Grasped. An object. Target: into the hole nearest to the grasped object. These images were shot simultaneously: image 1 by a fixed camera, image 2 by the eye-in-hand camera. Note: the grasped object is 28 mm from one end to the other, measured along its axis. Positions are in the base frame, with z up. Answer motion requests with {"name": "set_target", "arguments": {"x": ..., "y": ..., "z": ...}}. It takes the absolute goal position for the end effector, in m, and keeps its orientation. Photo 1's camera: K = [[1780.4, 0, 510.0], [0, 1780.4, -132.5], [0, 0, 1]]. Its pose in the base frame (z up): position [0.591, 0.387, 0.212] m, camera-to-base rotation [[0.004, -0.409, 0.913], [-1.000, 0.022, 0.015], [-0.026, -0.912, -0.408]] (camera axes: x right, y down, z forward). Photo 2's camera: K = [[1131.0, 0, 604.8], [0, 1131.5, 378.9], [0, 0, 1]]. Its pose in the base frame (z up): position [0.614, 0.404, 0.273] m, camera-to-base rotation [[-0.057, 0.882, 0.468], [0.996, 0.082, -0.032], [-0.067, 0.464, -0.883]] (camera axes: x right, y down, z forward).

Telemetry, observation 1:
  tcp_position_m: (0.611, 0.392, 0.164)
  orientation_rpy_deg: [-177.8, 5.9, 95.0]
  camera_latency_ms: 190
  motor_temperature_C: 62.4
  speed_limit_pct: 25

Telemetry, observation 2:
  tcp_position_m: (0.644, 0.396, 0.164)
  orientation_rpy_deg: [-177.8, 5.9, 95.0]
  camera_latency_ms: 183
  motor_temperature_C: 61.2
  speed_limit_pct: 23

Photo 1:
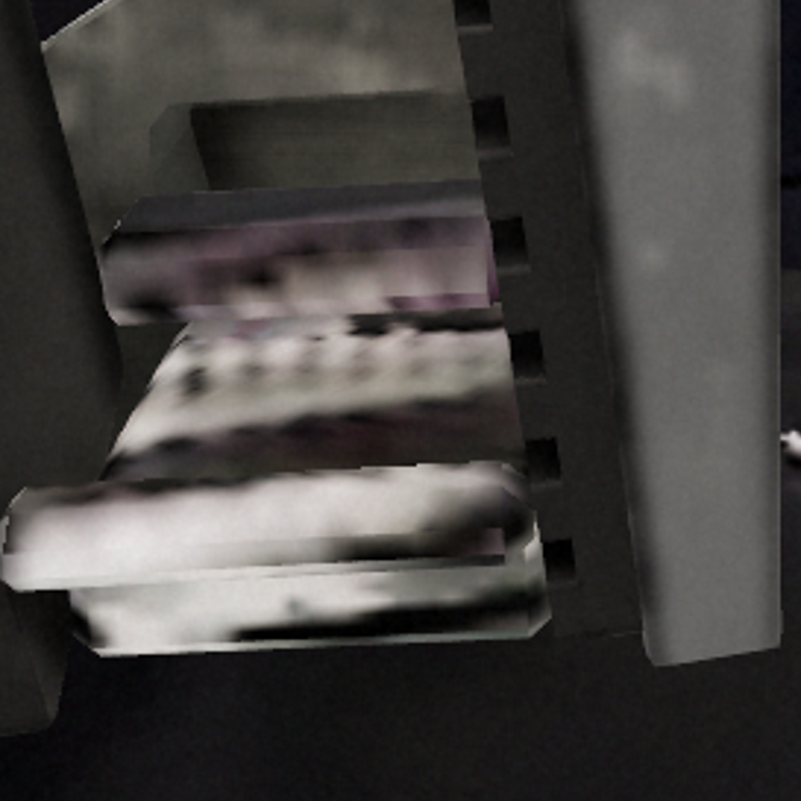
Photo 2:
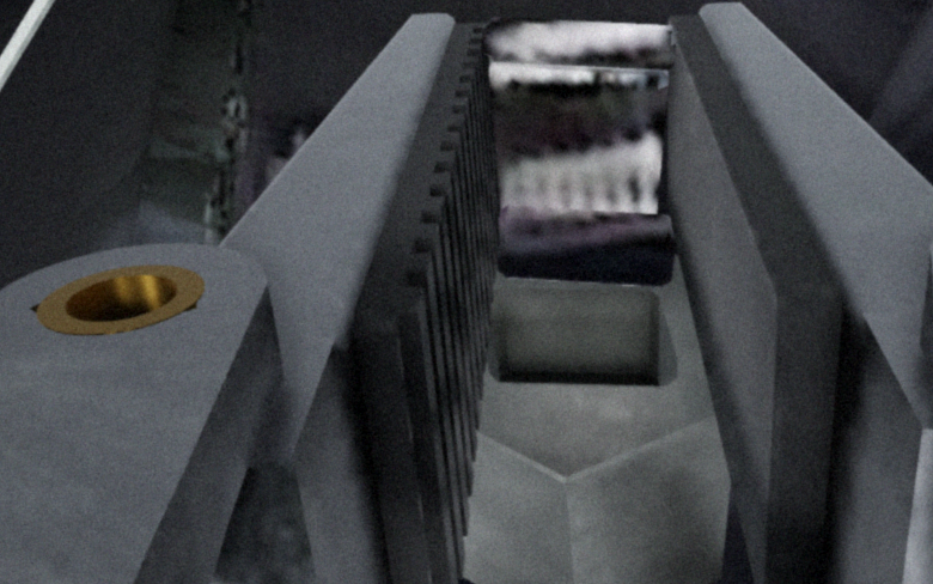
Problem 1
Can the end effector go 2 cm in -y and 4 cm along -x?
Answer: {"name": "set_target", "arguments": {"x": 0.604, "y": 0.376, "z": 0.164}}

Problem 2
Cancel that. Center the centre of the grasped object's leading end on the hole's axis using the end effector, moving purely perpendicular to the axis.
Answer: {"name": "set_target", "arguments": {"x": 0.644, "y": 0.395, "z": 0.164}}

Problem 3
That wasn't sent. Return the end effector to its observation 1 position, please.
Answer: {"name": "set_target", "arguments": {"x": 0.611, "y": 0.392, "z": 0.164}}
